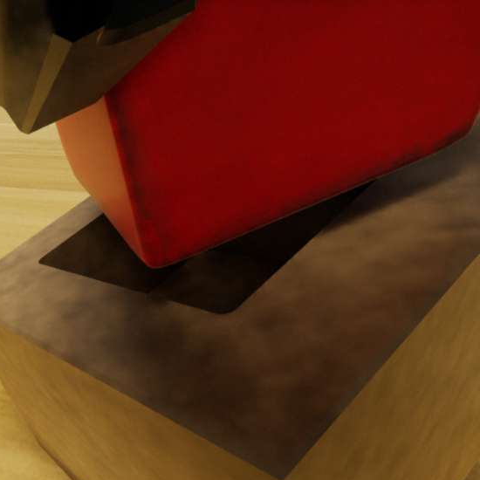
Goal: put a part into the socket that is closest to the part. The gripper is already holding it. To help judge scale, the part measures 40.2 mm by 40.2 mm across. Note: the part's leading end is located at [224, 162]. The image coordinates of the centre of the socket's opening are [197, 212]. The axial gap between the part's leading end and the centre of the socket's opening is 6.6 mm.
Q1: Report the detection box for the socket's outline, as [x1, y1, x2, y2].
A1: [35, 146, 411, 317]
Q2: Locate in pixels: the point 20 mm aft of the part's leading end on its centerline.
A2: [209, 12]
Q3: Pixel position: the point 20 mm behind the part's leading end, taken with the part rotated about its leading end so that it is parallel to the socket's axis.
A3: [197, 14]
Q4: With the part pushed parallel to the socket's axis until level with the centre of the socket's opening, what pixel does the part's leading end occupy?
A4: [231, 201]
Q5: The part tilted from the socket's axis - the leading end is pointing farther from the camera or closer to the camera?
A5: farther
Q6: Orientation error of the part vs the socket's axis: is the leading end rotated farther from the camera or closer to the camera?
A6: farther
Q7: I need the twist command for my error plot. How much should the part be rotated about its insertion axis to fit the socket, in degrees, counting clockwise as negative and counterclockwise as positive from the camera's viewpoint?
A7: 26°
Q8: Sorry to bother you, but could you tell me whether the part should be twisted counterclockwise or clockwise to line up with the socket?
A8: Counterclockwise
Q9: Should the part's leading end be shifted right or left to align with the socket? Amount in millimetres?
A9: left, 5.4 mm
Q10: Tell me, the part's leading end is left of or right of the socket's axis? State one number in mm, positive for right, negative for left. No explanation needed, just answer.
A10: +5.4
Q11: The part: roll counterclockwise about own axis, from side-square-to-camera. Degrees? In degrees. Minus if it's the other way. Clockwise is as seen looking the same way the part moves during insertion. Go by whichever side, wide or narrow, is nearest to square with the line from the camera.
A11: +26
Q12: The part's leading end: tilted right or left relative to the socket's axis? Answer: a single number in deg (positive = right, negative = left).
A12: -4
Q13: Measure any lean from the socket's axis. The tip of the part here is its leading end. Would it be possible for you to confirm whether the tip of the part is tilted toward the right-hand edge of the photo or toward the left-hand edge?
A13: It is tilted toward the left-hand edge.
